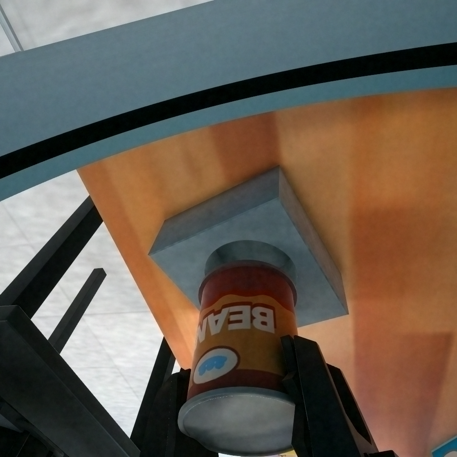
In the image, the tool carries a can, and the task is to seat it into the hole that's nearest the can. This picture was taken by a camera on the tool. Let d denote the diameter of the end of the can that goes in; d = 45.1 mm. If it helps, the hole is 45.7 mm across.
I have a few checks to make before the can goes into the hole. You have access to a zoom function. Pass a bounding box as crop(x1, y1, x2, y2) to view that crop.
crop(90, 177, 370, 457)
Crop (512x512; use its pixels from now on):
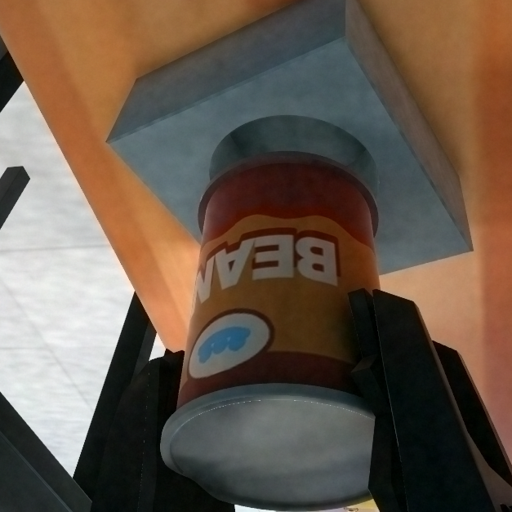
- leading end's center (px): (287,217)
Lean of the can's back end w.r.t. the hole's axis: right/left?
right
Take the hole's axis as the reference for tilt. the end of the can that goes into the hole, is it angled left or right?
left
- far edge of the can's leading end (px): (281,273)
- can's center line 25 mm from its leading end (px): (287,302)
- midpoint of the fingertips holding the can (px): (283,360)
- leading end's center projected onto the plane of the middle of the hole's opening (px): (291,182)
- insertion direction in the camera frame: [0.13, -0.59, 0.80]
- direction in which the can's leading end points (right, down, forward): [0.05, -0.59, 0.80]
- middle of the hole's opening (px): (292,181)
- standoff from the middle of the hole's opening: 12.9 mm
